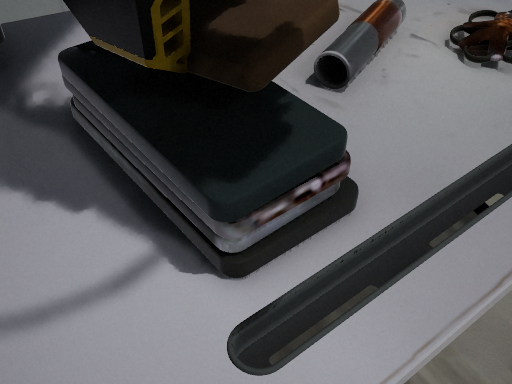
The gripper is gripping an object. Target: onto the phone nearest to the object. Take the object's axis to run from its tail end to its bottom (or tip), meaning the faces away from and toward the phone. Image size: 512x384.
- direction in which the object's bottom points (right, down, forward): [0.23, 0.66, 0.71]
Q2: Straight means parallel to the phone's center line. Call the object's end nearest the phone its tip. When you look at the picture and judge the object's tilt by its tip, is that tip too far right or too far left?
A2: The tip is too far right.
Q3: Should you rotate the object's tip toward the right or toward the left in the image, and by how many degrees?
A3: Toward the left, 14°
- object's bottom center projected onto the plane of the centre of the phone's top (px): (226, 70)
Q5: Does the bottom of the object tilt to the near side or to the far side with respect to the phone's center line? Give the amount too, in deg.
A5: 3° to the far side
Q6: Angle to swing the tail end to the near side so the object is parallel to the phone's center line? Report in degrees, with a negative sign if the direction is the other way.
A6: -3
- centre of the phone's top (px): (188, 87)
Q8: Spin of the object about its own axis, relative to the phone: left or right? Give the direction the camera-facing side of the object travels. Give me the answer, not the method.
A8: right
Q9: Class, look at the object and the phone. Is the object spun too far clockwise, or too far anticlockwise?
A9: anticlockwise
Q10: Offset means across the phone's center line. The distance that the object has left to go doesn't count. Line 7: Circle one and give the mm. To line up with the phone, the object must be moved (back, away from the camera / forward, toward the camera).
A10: Forward, toward the camera, 15.0 mm
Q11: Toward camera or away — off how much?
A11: 15.0 mm away from the camera.
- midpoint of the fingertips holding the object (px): (221, 33)
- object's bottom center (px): (225, 35)
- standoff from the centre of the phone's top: 18.7 mm
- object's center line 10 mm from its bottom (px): (219, 16)
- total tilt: 15°
